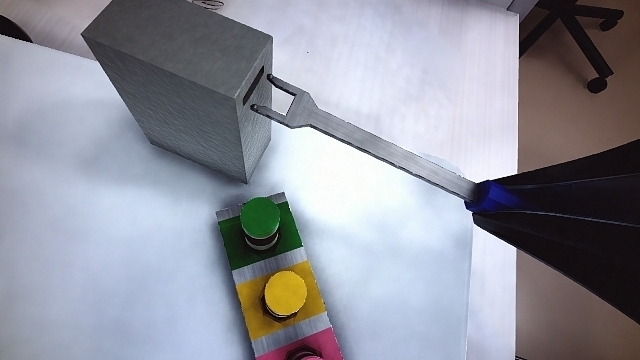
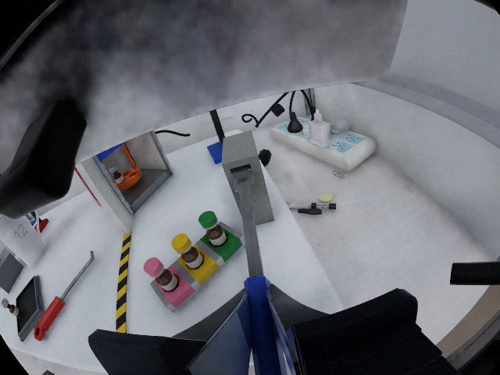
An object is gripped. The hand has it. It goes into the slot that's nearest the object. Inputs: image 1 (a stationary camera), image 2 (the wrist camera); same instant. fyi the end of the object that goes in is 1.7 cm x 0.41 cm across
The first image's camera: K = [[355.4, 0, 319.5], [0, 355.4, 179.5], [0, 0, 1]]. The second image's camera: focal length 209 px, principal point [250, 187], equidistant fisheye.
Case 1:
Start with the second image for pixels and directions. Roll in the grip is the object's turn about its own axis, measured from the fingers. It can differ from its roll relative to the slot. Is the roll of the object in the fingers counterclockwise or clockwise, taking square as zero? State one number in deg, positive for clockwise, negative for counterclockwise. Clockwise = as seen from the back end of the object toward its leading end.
-11
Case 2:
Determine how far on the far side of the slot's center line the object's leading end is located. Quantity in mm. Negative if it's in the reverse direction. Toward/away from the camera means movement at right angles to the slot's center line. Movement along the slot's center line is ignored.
2
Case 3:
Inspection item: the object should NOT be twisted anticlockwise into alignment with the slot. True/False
True
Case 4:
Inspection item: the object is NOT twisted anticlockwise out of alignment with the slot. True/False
False
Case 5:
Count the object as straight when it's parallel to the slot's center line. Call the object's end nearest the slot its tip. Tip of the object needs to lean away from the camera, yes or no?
Yes
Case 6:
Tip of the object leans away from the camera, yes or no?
No
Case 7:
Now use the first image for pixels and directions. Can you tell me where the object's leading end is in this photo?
[258, 90]
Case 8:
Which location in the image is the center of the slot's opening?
[253, 85]
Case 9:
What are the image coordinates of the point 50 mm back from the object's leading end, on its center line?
[372, 144]
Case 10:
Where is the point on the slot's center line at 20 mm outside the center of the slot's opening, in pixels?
[300, 105]
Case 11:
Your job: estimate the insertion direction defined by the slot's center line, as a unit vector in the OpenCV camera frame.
[-0.92, -0.39, 0.03]
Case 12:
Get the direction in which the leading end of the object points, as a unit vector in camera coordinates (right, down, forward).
[-0.91, -0.42, -0.06]
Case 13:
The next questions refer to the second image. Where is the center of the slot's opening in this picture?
[240, 169]
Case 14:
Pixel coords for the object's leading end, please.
[241, 172]
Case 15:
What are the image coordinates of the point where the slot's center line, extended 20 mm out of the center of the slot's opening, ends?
[241, 182]
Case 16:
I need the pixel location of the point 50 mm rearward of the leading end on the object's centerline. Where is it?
[247, 216]
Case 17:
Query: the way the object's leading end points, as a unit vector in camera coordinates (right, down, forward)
[-0.11, -0.65, 0.75]
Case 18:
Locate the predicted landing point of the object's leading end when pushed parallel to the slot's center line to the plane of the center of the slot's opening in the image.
[241, 171]
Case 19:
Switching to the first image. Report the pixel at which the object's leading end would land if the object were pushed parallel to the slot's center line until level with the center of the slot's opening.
[254, 88]
